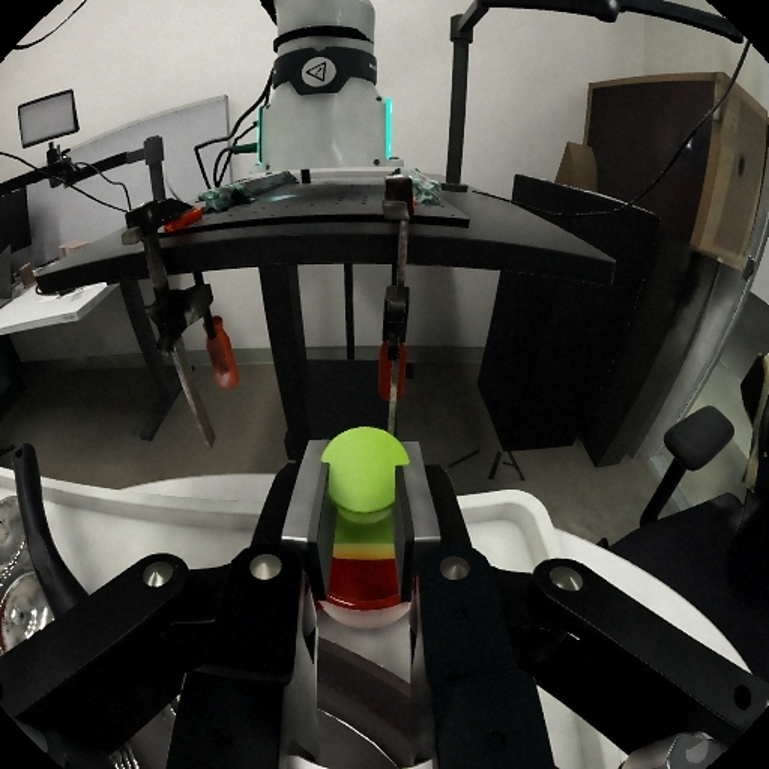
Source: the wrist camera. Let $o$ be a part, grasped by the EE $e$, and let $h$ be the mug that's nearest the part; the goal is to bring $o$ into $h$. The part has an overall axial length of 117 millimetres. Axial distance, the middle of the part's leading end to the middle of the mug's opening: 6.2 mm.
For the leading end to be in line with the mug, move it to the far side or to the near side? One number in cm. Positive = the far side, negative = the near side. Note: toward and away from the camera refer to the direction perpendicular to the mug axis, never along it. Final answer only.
0.4
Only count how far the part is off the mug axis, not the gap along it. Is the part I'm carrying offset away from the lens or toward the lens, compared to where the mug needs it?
It's offset toward the lens.
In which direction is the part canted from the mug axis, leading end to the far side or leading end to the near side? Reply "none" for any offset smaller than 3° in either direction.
far side
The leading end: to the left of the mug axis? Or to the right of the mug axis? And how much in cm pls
right, 0.1 cm
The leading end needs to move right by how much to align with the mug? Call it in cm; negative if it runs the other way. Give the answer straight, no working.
-0.1
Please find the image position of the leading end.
(366, 534)
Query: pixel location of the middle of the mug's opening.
(365, 532)
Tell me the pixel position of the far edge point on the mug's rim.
(364, 475)
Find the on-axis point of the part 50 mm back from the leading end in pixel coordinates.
(366, 518)
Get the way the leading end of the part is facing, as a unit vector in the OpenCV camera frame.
[-0.04, 0.53, 0.84]
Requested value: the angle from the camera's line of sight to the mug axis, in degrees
27°
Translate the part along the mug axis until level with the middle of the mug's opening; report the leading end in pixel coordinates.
(366, 539)
